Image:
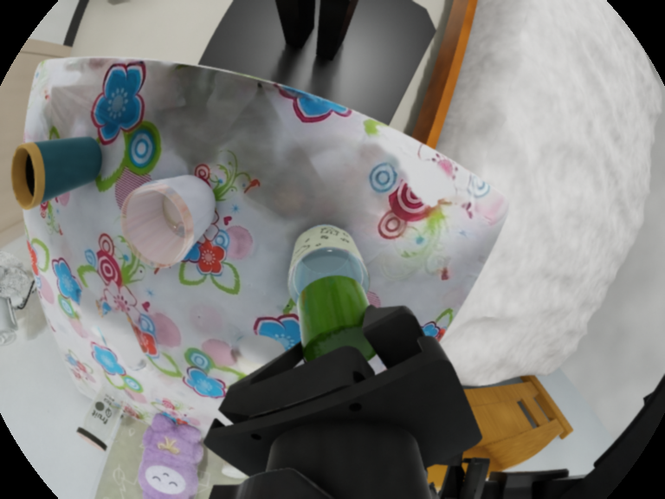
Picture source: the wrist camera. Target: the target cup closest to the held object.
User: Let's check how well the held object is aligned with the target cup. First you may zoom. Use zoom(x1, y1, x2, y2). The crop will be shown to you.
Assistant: zoom(240, 240, 390, 390)
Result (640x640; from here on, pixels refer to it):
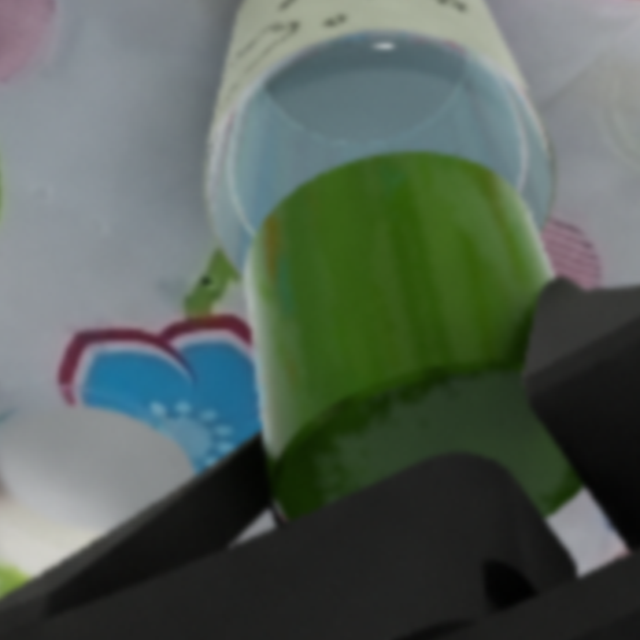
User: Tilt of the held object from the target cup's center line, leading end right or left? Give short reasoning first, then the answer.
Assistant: Leading end at (392, 266)
30 mm back along its center line: (425, 397)
If it were straight, that would be at (408, 378)
The difference has a component of 14.5 px right
At about 6.44 px/mm, that's 14.5 / 6.44 = 2.3 mm
Its rear end leans asin(2.3 / 30) = 4° that way, so its leading end points left
So: Left
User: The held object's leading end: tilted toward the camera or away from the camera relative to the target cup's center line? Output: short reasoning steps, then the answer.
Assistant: Leading end at (392, 266)
30 mm back along its center line: (425, 397)
If it were straight, that would be at (408, 378)
The difference has a component of 24.1 px away from the camera
At about 4.68 px/mm, that's 24.1 / 4.68 = 5.1 mm
Its rear end leans asin(5.1 / 30) = 10° that way, so its leading end points toward the camera
So: Toward
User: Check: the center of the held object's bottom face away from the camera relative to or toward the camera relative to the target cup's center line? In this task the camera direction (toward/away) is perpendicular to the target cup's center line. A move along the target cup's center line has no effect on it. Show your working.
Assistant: Leading end at (392, 266), target cup at (382, 201)
Gap along the axis ≈ 15.7 mm
Pushed straight on, it lands at (385, 218)
Its miss has a component of 16.6 px away from the camera
Scale that way ≈ 4.45 px/mm
Offset = 16.6 / 4.45 = 3.7 mm
So: Away
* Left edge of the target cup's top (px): (216, 223)
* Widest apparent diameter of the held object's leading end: 293 px
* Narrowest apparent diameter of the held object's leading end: 203 px
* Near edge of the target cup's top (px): (362, 48)
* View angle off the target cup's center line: 32°
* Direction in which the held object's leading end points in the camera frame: [-0.17, -0.54, 0.82]
